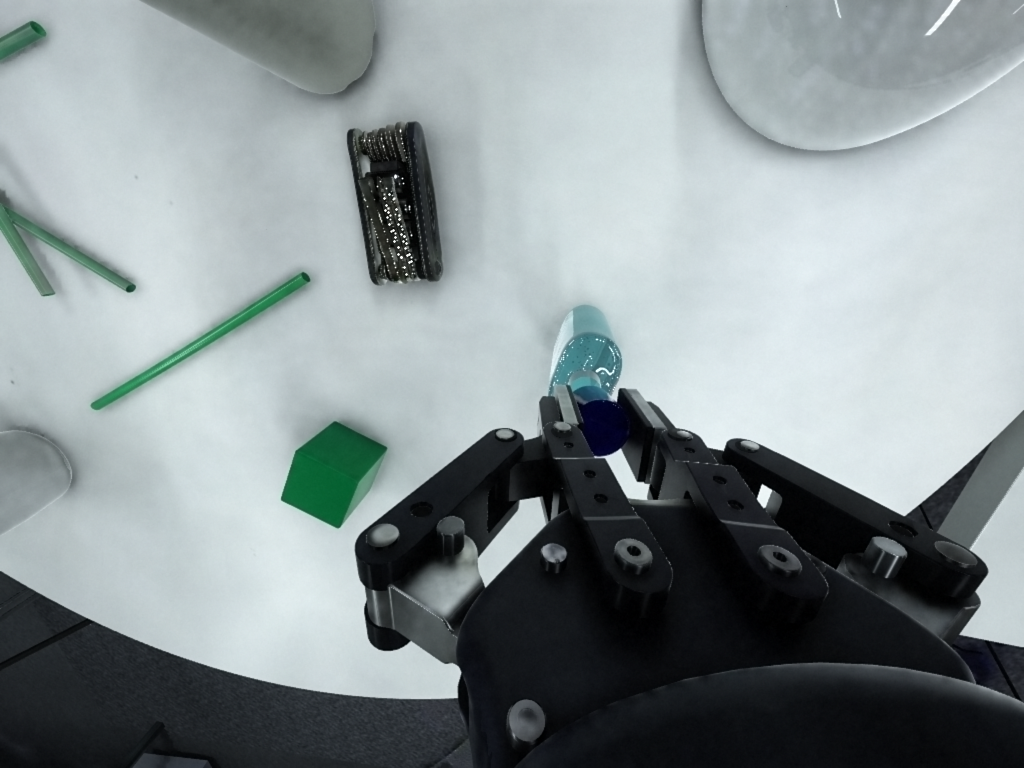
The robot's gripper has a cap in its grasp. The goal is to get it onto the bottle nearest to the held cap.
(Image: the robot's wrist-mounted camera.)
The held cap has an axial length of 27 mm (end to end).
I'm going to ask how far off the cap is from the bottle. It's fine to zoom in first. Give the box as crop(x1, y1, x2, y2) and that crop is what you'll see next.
crop(520, 330, 670, 480)
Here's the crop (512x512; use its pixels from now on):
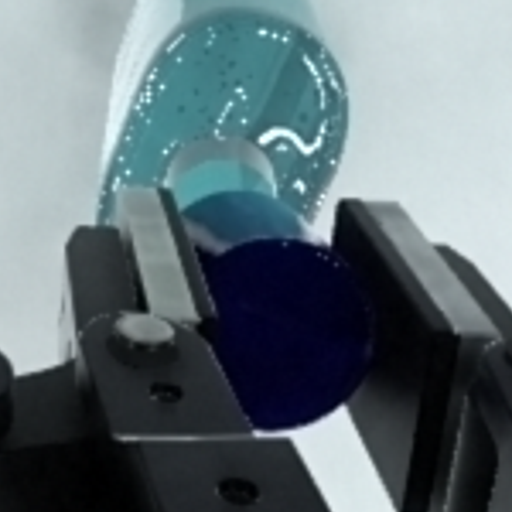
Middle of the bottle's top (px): (218, 186)
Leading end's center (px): (235, 271)
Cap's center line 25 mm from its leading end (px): (271, 333)
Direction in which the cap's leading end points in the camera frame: [0.03, -0.22, 0.98]
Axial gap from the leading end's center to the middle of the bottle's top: 15.5 mm
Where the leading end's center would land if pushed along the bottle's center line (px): (230, 227)
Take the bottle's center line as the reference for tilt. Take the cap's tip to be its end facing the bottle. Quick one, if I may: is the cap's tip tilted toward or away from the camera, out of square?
Away
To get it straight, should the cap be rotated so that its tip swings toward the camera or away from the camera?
Toward the camera
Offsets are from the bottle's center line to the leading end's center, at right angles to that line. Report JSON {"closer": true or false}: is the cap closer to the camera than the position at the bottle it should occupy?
{"closer": false}
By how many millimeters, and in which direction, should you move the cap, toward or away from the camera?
6.3 mm toward the camera
